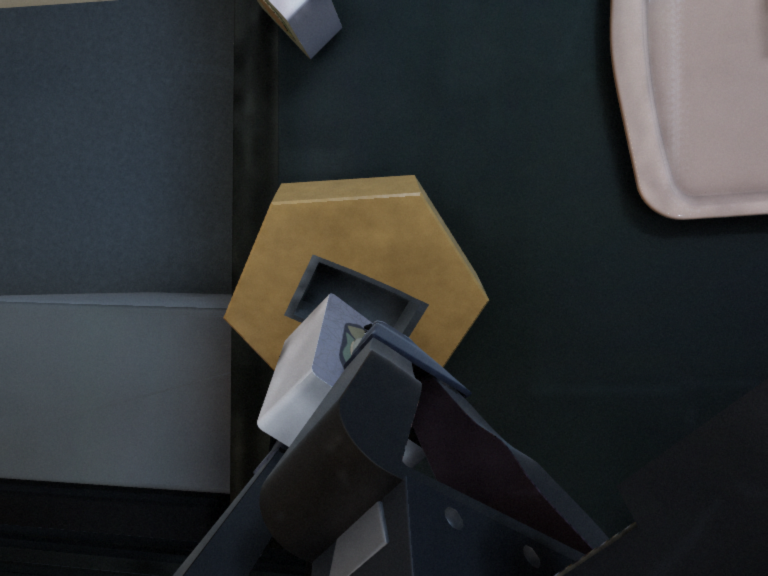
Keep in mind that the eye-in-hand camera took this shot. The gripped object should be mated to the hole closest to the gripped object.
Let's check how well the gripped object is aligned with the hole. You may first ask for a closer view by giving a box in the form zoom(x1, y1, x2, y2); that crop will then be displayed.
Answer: zoom(230, 210, 460, 440)
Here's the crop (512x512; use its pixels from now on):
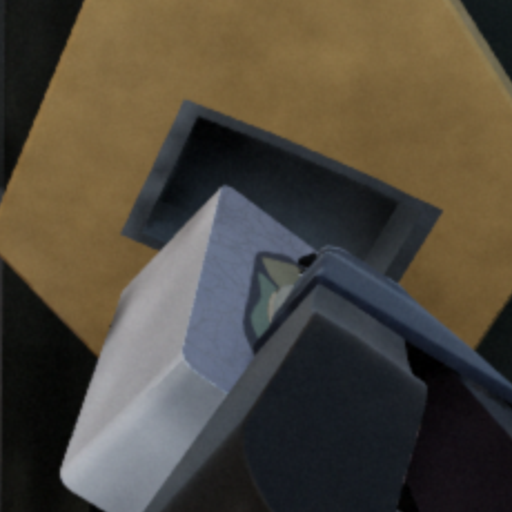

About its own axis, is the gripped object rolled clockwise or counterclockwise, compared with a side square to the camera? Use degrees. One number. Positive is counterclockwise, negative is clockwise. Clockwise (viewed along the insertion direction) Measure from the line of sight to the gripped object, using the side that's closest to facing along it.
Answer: -35

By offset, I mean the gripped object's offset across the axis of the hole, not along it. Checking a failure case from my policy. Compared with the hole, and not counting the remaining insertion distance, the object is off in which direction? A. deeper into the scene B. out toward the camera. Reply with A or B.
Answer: B

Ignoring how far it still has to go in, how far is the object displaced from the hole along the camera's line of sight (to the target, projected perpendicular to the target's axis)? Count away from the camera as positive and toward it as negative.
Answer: -2.3 mm

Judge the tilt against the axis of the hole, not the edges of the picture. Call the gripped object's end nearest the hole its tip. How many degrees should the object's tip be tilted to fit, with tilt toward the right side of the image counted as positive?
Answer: -3°

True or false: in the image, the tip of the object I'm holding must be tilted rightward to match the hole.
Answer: False

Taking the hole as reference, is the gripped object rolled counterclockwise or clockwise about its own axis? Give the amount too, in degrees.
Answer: Clockwise, 15 degrees

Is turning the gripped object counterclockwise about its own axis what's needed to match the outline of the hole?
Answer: Yes

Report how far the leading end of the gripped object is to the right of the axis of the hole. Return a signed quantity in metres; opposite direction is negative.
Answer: 0.0002

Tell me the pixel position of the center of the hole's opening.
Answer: x=281, y=222

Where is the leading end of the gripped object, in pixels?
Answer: x=281, y=312

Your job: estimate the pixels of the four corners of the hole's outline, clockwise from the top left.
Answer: x=199, y=113, x=423, y=209, x=355, y=320, x=140, y=235

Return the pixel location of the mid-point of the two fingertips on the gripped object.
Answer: x=285, y=382

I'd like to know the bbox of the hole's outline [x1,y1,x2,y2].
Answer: [140, 113, 423, 320]

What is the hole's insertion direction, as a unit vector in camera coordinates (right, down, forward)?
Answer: [-0.04, -0.46, 0.88]

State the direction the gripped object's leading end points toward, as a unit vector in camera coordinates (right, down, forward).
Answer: [0.02, -0.47, 0.88]

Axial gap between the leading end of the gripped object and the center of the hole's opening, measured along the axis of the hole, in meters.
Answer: 0.0278 m

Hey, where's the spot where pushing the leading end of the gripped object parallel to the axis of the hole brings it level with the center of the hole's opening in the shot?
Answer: x=283, y=210
